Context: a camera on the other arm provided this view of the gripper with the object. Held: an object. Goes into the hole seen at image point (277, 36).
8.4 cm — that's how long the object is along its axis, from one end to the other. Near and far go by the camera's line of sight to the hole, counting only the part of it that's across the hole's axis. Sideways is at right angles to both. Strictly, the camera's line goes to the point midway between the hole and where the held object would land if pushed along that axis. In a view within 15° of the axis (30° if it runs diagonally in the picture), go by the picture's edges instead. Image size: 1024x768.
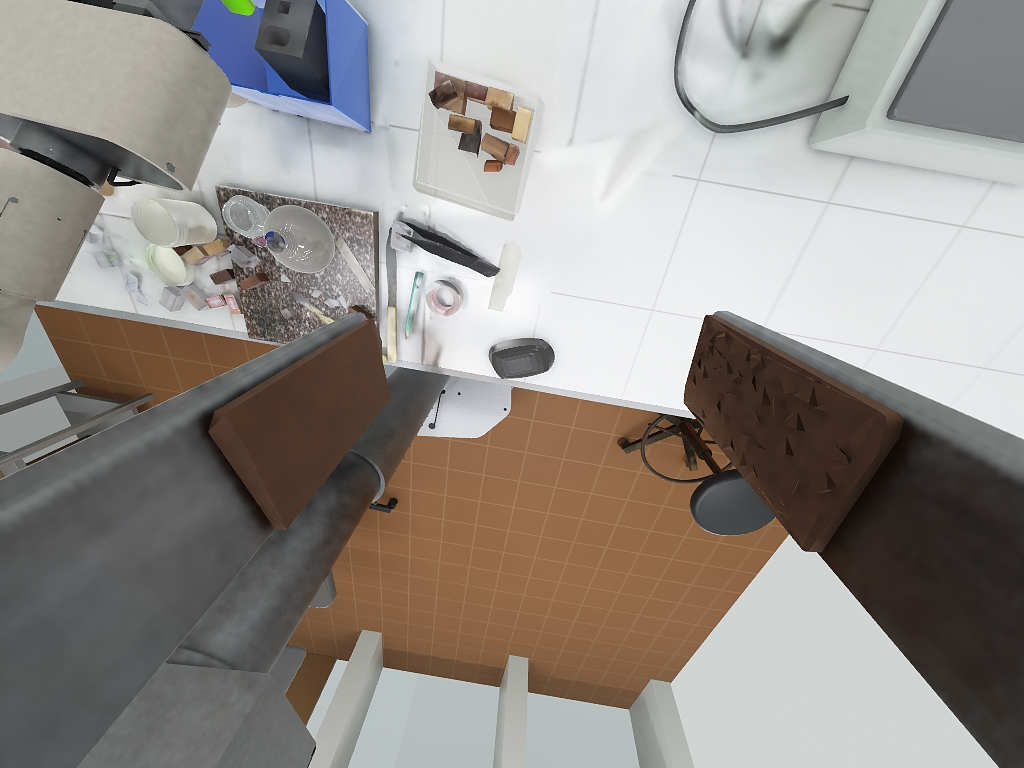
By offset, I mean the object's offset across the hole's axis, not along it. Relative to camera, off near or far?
Far
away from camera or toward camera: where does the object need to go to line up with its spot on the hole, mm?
toward camera, 10 mm
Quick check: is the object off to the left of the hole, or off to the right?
It's off to the left.
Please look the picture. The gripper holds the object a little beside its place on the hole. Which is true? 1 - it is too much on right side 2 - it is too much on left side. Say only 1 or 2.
2
